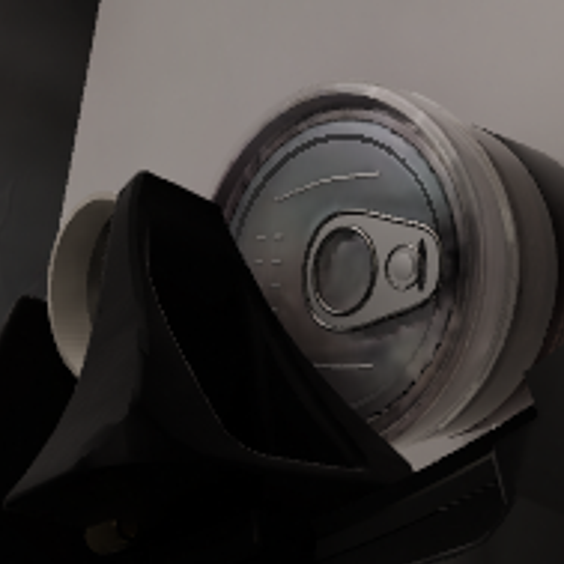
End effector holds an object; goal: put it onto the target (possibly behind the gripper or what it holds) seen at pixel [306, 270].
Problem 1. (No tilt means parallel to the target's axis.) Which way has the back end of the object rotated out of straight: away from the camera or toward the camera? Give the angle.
Toward the camera, 6°

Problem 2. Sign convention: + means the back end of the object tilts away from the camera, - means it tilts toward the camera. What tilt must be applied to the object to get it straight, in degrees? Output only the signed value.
+6

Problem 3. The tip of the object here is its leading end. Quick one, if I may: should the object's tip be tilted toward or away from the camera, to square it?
Toward

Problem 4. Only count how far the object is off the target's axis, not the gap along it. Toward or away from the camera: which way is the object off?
Away from the camera

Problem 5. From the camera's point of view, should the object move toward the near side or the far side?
Toward the near side.

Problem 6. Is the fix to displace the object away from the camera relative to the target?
No

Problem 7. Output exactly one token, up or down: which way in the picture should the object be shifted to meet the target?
up

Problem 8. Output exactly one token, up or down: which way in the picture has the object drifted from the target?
down

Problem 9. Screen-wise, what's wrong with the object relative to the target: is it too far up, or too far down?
It's too far down on the screen.

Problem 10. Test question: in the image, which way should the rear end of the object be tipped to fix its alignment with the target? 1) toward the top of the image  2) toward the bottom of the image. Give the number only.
1

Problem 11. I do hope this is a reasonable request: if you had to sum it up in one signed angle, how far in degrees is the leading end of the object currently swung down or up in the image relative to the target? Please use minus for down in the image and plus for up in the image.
+6°
